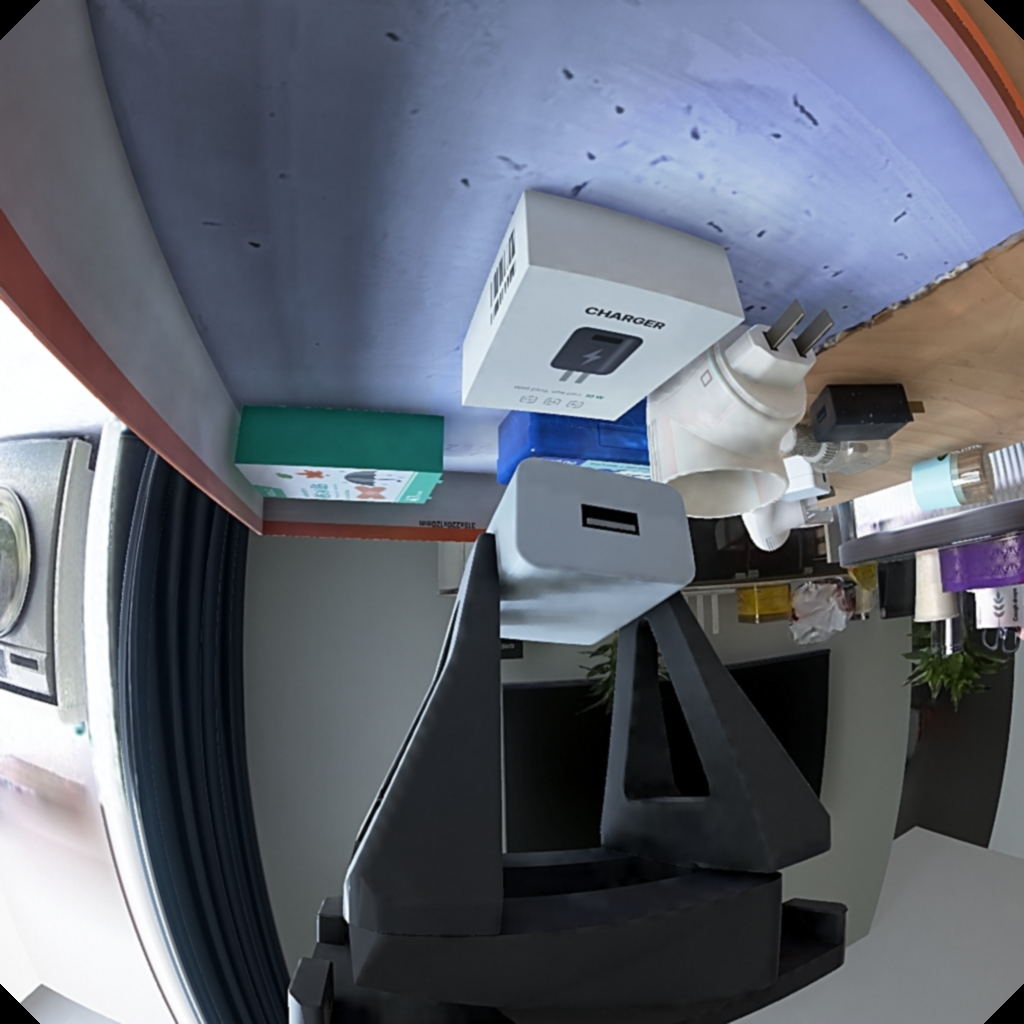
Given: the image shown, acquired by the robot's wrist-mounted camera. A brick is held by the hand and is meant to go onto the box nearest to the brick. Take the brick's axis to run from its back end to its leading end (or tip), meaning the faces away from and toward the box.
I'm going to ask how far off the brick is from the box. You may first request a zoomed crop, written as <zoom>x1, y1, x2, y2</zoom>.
<zoom>350, 160, 860, 670</zoom>
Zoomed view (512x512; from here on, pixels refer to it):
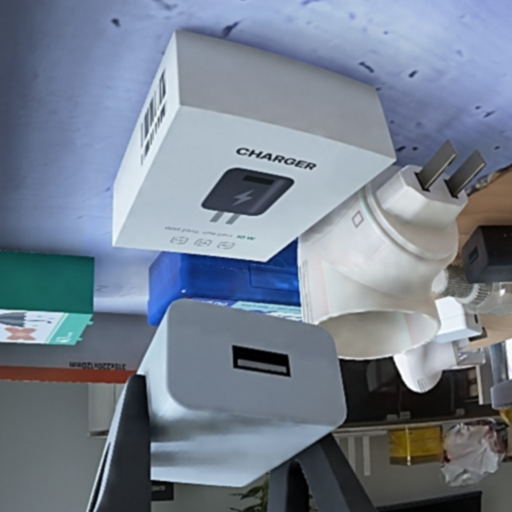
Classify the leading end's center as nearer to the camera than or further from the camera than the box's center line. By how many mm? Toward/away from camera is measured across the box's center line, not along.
0 mm
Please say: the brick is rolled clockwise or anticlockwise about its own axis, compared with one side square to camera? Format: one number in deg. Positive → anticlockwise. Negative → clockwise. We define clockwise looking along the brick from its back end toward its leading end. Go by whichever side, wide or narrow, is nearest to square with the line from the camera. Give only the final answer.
-22
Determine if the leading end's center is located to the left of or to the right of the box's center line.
left
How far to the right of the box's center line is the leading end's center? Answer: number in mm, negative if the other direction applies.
-8
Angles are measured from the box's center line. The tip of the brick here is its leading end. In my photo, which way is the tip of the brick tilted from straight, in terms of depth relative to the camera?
Away from the camera
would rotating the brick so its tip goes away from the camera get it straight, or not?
no
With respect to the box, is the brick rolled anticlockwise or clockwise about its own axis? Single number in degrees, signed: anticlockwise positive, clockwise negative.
+1
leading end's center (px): x=217, y=363
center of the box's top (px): x=236, y=205
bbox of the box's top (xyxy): [111, 103, 399, 262]
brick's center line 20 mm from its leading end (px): x=219, y=438
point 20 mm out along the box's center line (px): x=241, y=272
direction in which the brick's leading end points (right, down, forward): [0.02, -0.86, 0.51]
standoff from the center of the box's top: 44 mm
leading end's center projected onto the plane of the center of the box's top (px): x=208, y=207
